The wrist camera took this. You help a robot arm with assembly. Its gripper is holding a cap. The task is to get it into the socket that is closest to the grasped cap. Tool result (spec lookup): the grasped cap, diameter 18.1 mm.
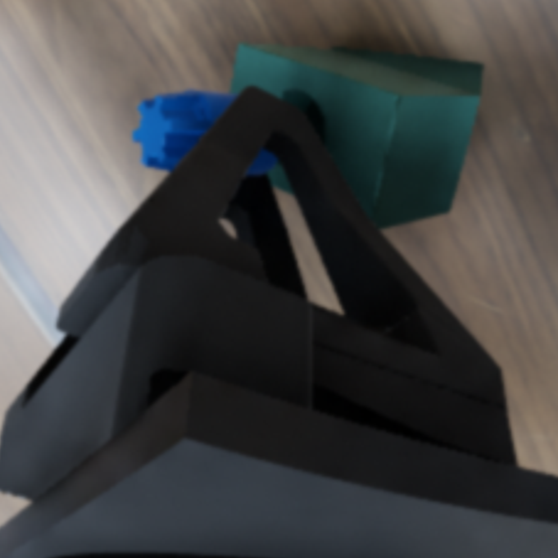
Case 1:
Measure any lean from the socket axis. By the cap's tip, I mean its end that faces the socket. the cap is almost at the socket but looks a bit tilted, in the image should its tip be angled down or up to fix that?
its tip should be angled up.
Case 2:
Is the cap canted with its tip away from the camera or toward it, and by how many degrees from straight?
Tip toward the camera, 5°
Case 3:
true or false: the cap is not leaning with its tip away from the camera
true
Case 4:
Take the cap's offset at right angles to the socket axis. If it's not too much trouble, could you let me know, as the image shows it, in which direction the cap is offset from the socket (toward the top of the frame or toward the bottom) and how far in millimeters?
Toward the bottom of the frame, 1.0 mm
